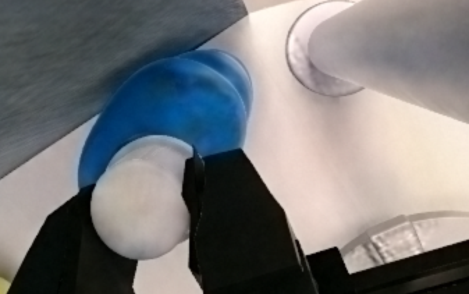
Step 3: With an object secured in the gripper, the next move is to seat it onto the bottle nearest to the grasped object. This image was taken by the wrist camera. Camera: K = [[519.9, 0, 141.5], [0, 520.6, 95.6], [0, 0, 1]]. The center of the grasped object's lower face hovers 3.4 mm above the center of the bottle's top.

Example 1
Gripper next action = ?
Swing the object's back end 3° down in the image, pivoting on its leading end. Shift the object 6 mm left and 3 mm up in the image. Then push it straight on.

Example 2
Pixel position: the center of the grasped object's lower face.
(159, 188)

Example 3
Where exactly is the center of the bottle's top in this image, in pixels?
(137, 170)

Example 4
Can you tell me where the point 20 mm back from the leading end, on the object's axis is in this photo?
(141, 206)

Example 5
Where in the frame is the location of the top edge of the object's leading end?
(160, 134)

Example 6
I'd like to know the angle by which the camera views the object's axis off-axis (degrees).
15°

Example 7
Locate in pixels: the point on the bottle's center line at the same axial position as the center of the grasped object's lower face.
(134, 173)

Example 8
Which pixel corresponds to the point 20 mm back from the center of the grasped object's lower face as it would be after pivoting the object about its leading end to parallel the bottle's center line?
(141, 212)

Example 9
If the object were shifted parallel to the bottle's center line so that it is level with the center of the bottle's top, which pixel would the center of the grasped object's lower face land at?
(162, 184)
